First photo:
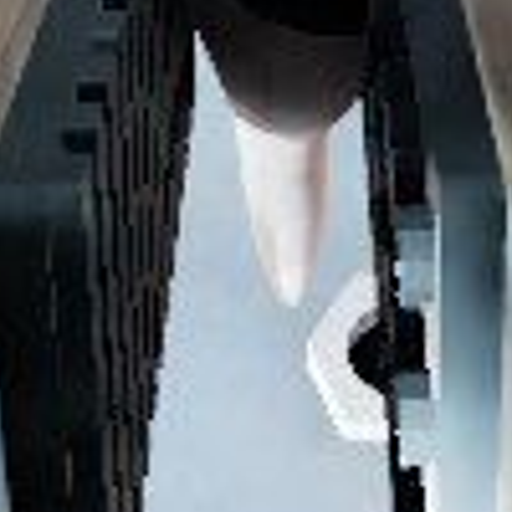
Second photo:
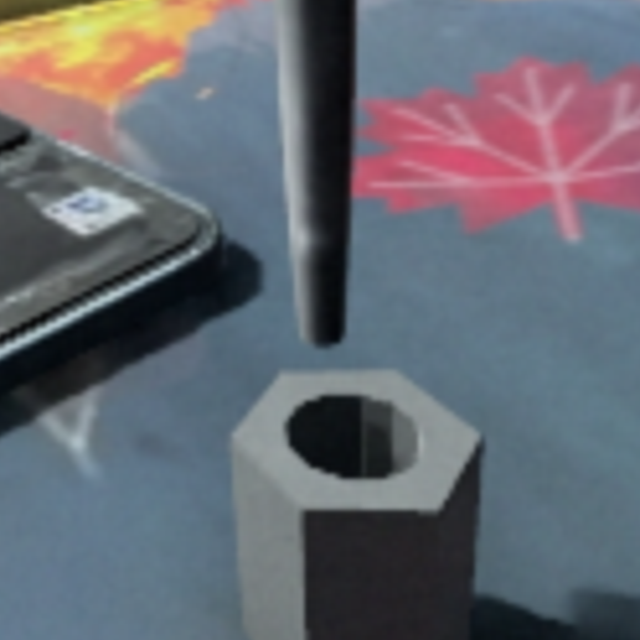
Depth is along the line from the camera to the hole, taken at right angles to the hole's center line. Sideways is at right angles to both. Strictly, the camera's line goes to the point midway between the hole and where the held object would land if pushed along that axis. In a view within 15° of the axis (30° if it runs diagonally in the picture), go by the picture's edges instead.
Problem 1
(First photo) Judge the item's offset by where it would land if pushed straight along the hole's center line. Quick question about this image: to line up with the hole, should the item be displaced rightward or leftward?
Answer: It should be displaced rightward.

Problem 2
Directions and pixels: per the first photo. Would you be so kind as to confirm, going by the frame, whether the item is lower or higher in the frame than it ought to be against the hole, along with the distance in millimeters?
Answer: Higher, 6.1 mm

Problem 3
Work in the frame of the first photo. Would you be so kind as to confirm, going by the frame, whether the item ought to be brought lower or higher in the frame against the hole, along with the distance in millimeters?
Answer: Lower, 6.1 mm

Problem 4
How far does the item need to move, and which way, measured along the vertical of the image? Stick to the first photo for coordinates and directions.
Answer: 6.1 mm toward the bottom
